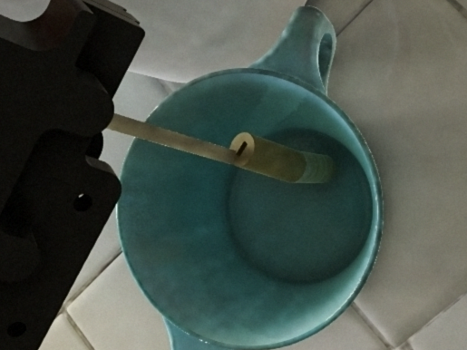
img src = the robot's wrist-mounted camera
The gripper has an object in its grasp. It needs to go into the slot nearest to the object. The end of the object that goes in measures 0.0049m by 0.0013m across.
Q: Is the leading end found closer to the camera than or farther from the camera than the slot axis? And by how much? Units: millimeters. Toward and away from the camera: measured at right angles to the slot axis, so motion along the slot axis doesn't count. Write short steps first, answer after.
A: Leading end at (233, 157), slot at (241, 149)
Gap along the axis ≈ 0.1 mm
Pushed straight in, it lands at (233, 157)
Its miss has a component of 5.5 px farther from the camera
Scale that way ≈ 2.04 px/mm
Offset = 5.5 / 2.04 = 2.7 mm
Answer: Farther, 2.7 mm
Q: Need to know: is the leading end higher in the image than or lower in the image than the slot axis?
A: Lower
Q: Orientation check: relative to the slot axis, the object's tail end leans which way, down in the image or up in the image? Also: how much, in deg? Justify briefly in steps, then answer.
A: Leading end at (233, 157)
30 mm back along its center line: (166, 137)
If it were straight, that would be at (164, 135)
The difference has a component of 1.3 px down in the image
At about 3.26 px/mm, that's 1.3 / 3.26 = 0.4 mm
Its tail end leans asin(0.4 / 30) = 1° that way, so its leading end points up in the image
Answer: Down, 1 degree
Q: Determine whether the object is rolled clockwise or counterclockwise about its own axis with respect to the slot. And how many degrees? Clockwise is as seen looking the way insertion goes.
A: Counterclockwise, 22 degrees
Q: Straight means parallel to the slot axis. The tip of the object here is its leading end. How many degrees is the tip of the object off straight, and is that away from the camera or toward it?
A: 2°, away from the camera
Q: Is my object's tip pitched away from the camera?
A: Yes.
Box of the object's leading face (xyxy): [229, 150, 236, 164]
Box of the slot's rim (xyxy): [235, 140, 247, 158]
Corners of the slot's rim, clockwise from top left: (244, 140), (247, 144), (238, 158), (235, 154)
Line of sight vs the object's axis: 45 degrees
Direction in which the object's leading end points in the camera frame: [0.67, 0.19, 0.72]
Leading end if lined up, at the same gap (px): (241, 149)
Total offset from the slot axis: 4.4 mm
